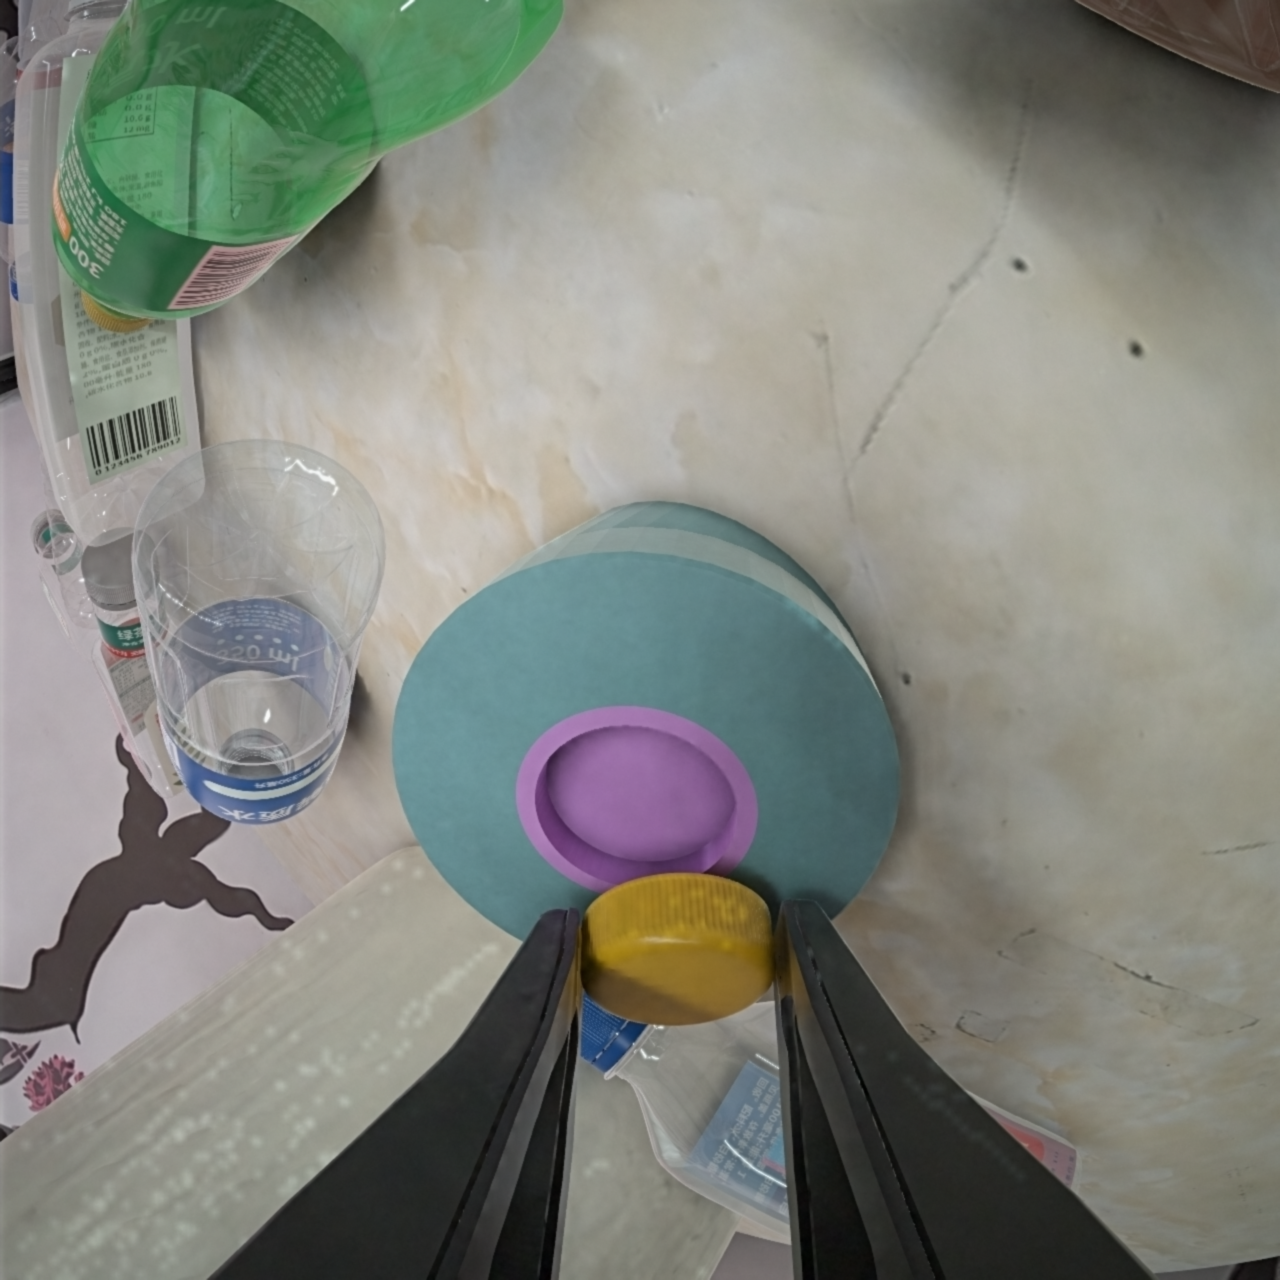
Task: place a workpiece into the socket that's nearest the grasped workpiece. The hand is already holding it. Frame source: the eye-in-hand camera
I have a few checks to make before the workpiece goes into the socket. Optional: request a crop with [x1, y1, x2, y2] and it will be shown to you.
[420, 650, 900, 1130]
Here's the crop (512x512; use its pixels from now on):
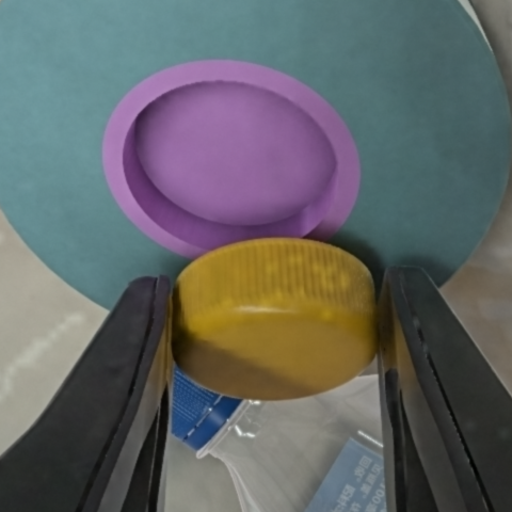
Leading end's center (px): (273, 297)
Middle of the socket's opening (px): (228, 175)
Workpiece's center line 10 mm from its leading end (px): (275, 355)
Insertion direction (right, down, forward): [0.13, -0.37, 0.92]
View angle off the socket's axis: 38 degrees
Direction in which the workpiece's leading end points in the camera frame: [0.00, -0.51, 0.86]
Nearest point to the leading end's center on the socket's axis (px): (222, 202)
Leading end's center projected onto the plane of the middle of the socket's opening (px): (277, 269)
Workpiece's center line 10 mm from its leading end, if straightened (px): (267, 348)
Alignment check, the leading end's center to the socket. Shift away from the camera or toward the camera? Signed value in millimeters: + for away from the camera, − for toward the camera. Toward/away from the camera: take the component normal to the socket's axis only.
-17.1
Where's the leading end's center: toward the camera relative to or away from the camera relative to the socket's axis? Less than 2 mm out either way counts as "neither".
Away
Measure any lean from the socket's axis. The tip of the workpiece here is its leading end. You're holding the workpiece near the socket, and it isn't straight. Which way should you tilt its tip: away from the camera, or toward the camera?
away
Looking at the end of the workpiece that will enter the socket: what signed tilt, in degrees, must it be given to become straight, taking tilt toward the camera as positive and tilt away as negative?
-8°
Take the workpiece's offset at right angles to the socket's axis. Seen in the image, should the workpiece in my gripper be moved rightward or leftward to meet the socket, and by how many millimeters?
Leftward, 9.4 mm
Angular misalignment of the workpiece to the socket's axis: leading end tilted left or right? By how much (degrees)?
8 degrees left
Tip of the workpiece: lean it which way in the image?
Right
